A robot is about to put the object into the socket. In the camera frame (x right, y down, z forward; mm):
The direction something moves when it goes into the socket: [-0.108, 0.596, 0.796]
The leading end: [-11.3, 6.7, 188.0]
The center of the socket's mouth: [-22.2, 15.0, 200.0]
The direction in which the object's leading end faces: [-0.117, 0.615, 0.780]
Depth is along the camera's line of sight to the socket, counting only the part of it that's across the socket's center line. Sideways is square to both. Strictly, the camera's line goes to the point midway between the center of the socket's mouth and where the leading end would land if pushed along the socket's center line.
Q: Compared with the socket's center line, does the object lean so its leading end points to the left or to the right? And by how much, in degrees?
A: 0°
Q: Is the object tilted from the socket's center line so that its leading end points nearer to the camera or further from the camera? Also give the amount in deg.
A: 1° nearer
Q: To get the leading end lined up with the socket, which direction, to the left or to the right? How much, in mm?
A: 9.2 mm left
